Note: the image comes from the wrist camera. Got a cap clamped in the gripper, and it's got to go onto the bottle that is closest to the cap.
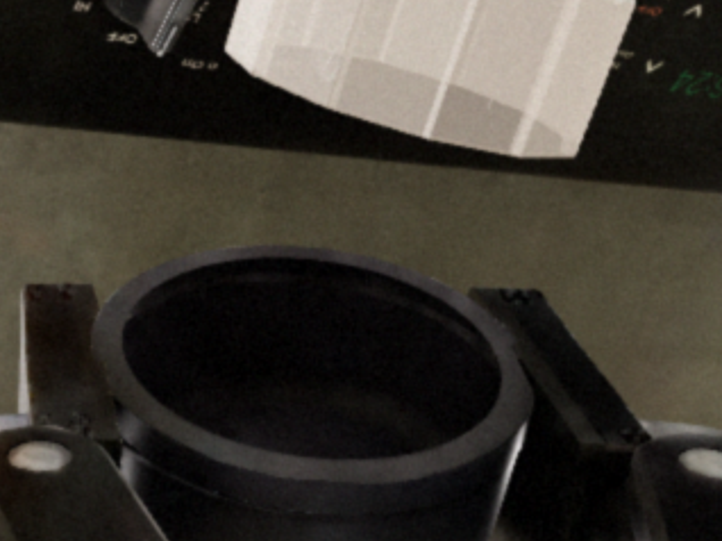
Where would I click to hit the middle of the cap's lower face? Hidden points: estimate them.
x=309, y=348
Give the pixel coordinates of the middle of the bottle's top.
x=400, y=95
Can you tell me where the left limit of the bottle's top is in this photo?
x=227, y=44
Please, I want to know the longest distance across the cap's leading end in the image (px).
448 px
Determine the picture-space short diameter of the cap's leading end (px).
232 px
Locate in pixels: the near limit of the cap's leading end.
x=275, y=475
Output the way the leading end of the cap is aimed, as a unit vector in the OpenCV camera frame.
[0.01, -0.82, -0.57]
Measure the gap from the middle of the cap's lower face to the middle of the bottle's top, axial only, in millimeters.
22 mm
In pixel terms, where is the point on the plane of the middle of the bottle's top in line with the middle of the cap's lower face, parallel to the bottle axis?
x=385, y=126
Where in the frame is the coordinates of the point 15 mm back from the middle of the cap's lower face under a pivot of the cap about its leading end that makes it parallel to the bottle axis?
x=262, y=485
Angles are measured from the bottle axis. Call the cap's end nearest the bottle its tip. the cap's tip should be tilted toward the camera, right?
no
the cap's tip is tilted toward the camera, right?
yes
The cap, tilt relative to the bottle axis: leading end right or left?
left
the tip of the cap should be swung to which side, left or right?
right
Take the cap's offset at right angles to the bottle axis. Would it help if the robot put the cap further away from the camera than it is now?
Yes
